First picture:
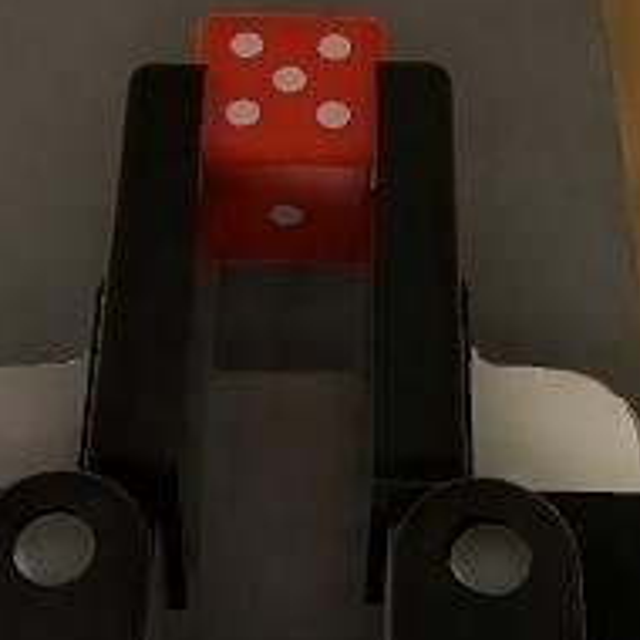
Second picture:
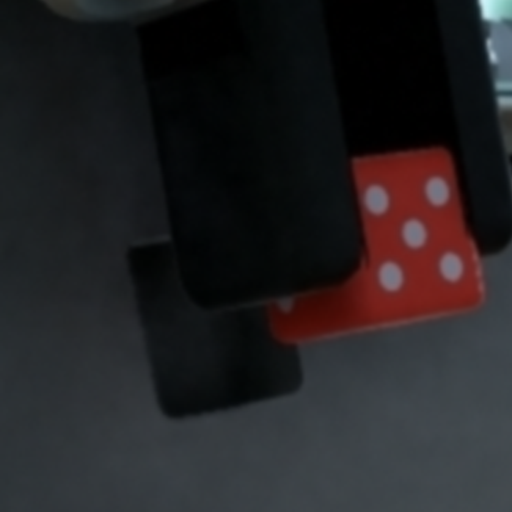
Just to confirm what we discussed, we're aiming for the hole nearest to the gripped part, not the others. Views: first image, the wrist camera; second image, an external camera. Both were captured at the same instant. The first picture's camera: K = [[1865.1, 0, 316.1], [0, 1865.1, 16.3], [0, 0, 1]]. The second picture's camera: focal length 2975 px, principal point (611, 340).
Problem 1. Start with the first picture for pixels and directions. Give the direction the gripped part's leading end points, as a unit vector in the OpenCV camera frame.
[-0.01, 0.67, 0.74]

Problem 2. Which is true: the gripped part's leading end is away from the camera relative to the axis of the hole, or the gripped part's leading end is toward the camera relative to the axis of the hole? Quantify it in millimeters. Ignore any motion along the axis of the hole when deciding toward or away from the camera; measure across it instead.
toward, 3 mm

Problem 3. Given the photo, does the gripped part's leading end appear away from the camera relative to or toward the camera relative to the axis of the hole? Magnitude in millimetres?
toward, 3 mm

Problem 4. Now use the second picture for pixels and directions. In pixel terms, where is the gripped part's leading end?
(318, 257)

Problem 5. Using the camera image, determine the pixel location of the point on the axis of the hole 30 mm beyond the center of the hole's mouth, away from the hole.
(400, 271)

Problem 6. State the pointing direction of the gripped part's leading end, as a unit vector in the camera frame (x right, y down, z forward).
[-0.64, 0.12, 0.76]

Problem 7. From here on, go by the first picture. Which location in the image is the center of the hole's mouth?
(291, 285)

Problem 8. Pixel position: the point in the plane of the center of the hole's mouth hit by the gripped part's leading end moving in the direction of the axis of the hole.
(294, 315)

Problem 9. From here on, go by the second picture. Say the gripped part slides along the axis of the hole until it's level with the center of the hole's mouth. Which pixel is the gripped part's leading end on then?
(208, 286)

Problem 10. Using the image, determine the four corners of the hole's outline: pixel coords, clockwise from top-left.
(123, 241), (270, 218), (306, 391), (161, 422)

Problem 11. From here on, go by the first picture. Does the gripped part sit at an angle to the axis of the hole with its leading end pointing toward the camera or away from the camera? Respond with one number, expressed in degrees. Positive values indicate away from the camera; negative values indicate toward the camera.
-1

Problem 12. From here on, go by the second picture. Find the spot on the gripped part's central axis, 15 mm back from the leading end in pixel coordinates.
(412, 234)

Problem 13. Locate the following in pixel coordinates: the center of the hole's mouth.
(217, 318)

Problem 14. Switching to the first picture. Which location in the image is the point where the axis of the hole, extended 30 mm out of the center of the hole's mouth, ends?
(282, 82)

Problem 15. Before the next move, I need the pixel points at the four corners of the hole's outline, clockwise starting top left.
(200, 208), (385, 207), (389, 369), (191, 370)

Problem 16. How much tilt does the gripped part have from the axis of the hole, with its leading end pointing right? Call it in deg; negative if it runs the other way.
-2

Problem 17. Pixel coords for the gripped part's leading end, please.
(289, 195)
